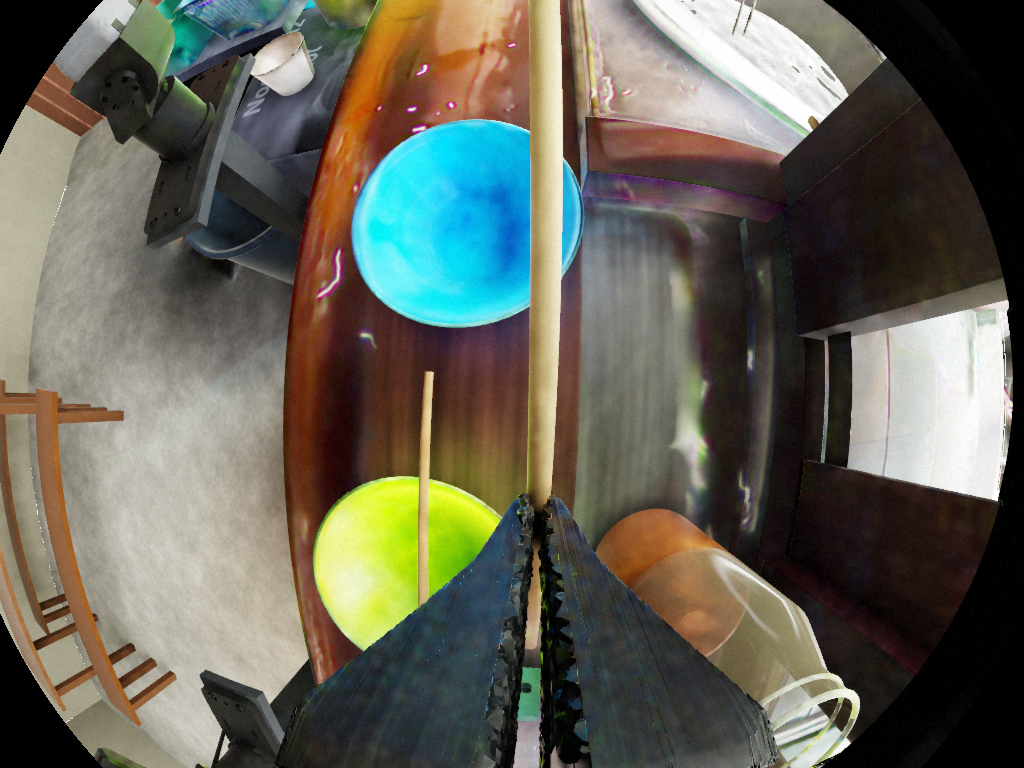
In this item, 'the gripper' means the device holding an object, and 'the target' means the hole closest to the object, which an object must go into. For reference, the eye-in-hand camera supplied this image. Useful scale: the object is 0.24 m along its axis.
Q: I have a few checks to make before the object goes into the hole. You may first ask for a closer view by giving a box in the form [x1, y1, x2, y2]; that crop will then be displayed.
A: [470, 590, 600, 720]
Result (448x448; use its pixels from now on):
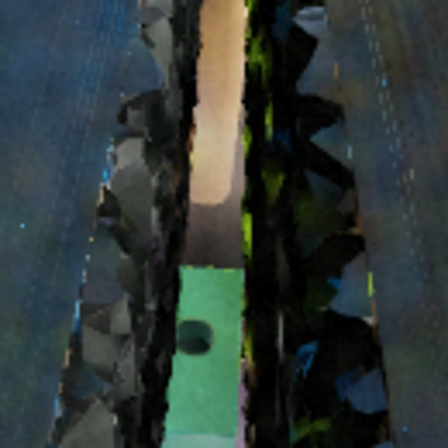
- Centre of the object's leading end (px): [207, 183]
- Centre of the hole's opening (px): [193, 337]
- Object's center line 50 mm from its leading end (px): [216, 51]
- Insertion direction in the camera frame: [-0.01, 0.90, 0.44]
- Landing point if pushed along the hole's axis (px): [187, 350]
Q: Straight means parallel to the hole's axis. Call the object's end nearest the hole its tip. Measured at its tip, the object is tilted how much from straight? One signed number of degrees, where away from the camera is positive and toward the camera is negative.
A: +8°
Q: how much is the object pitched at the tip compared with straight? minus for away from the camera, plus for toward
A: -8°
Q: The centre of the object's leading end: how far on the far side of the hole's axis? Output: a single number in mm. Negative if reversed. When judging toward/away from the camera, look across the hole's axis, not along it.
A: -3
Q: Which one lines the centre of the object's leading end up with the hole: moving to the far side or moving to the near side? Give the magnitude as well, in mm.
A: Far side, 3 mm
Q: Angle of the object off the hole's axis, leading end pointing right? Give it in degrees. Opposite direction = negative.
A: 1
